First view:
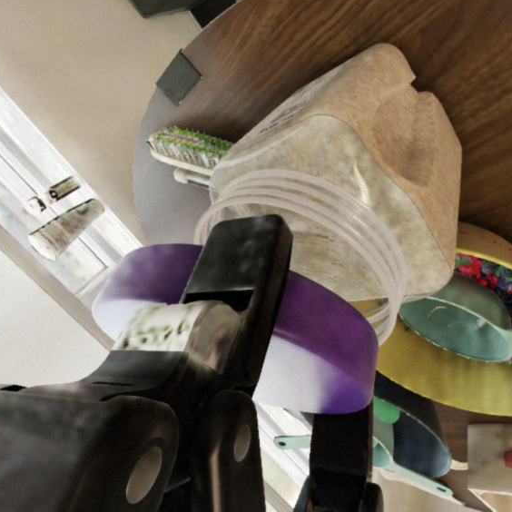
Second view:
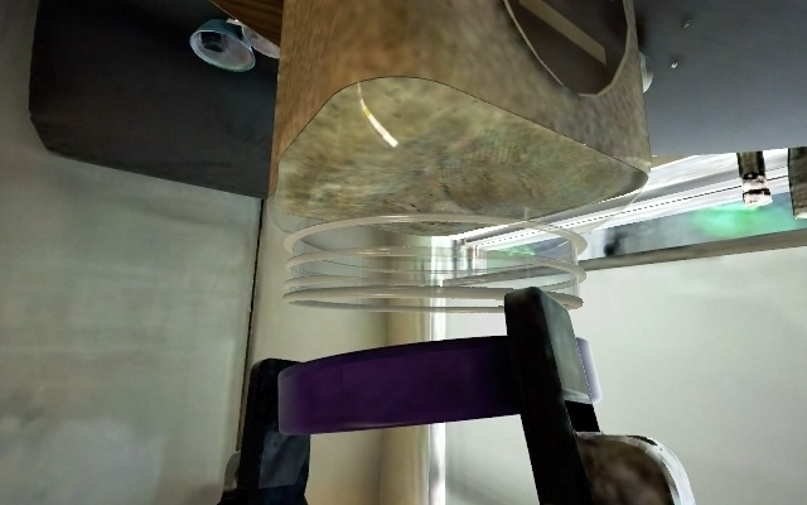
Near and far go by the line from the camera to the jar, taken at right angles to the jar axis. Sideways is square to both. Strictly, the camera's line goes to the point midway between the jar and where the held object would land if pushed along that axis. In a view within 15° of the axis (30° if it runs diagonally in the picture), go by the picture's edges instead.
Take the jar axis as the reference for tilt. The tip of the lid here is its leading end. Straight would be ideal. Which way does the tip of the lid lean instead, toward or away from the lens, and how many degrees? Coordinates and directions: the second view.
Away from the lens, 11°
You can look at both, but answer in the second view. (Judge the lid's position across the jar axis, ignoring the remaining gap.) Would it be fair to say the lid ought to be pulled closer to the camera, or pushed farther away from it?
pulled
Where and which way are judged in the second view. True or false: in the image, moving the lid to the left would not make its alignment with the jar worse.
True
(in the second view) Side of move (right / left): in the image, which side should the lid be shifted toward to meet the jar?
Left
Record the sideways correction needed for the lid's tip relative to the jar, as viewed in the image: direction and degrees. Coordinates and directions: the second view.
Right, 7°
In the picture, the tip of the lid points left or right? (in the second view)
left
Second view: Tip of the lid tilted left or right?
Left
